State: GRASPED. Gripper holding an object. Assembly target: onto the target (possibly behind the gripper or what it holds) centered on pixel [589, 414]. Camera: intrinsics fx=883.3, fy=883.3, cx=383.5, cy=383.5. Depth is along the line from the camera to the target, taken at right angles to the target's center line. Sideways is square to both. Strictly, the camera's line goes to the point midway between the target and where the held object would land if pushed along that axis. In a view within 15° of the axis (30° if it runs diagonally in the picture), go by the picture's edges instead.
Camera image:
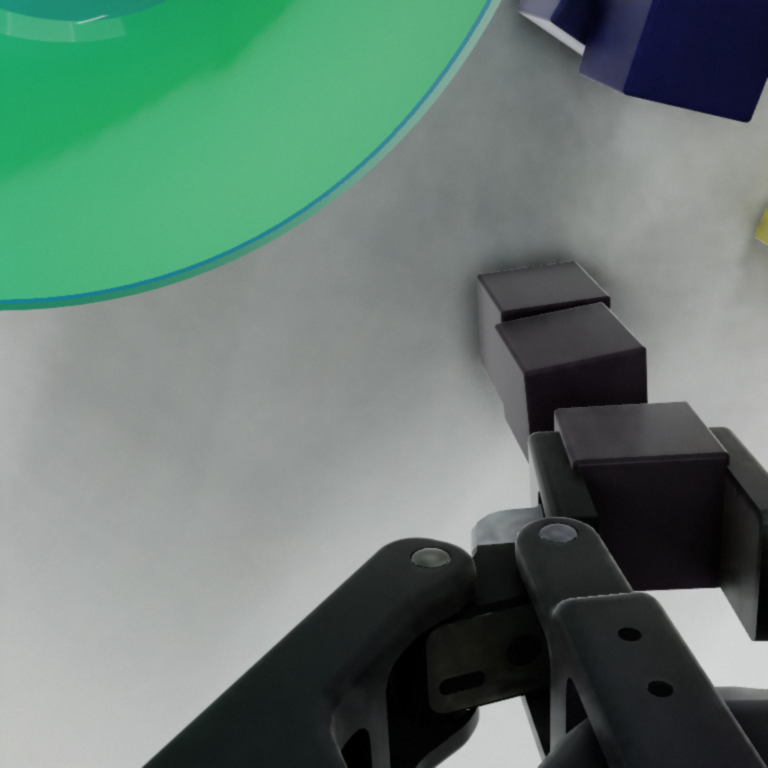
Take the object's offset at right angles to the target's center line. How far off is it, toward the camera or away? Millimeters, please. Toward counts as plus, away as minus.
-4.0 mm

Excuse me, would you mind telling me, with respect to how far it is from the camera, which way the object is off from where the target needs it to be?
Too far from the camera

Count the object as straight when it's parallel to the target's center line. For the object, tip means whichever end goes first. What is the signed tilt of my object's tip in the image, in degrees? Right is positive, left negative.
4°

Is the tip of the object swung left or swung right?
It's swung right.

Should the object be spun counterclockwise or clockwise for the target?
Counterclockwise

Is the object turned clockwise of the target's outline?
Yes.

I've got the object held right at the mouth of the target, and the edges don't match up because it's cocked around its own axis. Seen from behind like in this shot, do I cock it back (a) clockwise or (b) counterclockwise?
b

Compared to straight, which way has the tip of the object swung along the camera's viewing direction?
Away from the camera

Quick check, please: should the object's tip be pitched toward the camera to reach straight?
Yes

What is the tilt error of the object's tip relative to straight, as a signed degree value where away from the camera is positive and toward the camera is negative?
+13°
